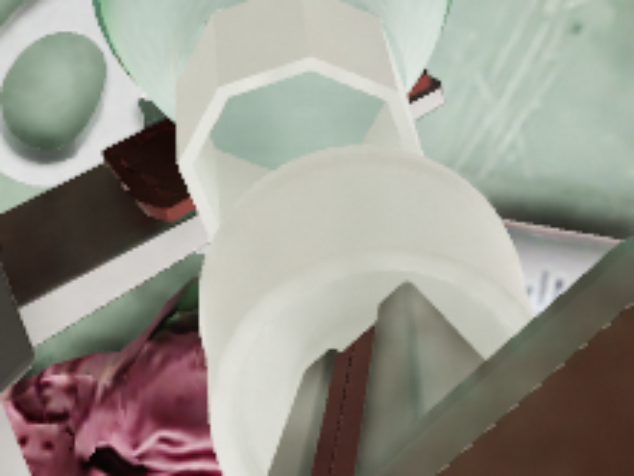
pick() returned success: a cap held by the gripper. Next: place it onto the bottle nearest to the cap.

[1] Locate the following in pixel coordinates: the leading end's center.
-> (358, 293)
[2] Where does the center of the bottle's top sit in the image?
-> (302, 167)
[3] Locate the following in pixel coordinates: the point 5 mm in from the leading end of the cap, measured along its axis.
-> (363, 314)
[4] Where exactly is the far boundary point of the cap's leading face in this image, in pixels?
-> (382, 438)
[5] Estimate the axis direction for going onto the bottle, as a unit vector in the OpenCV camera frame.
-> [-0.04, -0.46, 0.89]
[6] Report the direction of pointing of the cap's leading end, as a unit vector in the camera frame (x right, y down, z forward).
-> [-0.02, -0.24, 0.97]
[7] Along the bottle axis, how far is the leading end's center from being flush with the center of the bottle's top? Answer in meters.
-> 0.016 m
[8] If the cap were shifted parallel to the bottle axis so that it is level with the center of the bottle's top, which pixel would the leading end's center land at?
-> (342, 205)
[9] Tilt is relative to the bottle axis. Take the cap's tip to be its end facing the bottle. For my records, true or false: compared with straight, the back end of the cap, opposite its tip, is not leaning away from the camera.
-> True
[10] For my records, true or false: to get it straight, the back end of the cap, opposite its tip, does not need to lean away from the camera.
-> False
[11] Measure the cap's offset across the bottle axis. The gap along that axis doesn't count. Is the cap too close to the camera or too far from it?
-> Too far
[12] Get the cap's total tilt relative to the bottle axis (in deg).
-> 13 degrees
